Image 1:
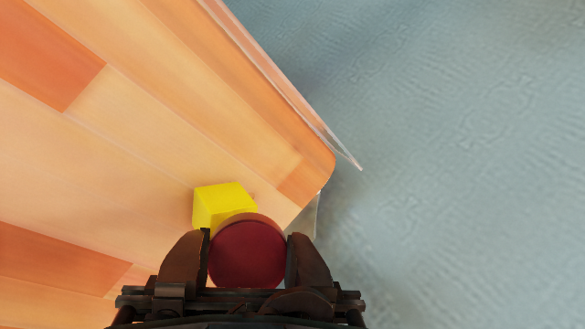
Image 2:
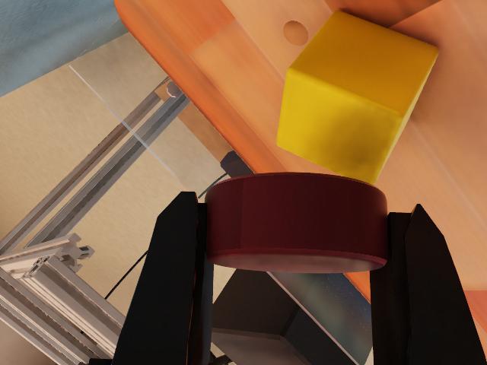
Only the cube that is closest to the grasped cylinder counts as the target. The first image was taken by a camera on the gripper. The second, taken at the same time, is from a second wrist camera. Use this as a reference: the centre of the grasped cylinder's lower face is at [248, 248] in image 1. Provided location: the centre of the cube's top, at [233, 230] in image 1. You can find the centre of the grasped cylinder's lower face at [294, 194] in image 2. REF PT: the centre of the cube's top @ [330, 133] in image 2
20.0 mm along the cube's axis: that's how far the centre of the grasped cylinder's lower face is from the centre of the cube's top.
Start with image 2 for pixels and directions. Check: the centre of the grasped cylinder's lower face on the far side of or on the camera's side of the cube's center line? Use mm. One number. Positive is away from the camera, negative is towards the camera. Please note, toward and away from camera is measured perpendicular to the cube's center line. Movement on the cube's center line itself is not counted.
2.5

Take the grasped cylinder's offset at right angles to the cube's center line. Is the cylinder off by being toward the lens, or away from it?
Away from the lens, 2.5 mm.

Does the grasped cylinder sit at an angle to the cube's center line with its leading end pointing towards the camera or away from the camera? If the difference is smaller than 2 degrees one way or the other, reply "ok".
Towards

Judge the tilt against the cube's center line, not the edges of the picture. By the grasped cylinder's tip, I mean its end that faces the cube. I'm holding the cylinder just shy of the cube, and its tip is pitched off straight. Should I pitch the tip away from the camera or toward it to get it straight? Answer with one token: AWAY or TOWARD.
AWAY

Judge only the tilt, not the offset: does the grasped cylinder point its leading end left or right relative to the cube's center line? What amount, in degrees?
Left, 30.6 degrees

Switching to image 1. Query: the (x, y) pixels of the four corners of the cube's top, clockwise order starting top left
[211, 214], [258, 205], [252, 243], [207, 254]

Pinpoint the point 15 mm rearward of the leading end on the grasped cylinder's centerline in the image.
[248, 259]

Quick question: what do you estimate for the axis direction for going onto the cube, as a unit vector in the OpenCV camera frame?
[-0.52, -0.48, 0.71]

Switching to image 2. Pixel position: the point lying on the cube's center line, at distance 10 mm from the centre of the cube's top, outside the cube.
[313, 159]

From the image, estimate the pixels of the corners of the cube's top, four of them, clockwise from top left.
[285, 68], [402, 117], [370, 191], [274, 146]

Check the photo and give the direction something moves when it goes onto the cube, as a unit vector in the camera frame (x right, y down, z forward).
[0.50, -0.69, 0.52]

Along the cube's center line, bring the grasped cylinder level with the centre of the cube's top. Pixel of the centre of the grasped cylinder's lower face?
[329, 140]

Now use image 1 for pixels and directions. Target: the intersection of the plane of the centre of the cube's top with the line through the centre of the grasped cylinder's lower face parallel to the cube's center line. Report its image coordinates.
[233, 226]

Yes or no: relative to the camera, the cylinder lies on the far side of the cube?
No
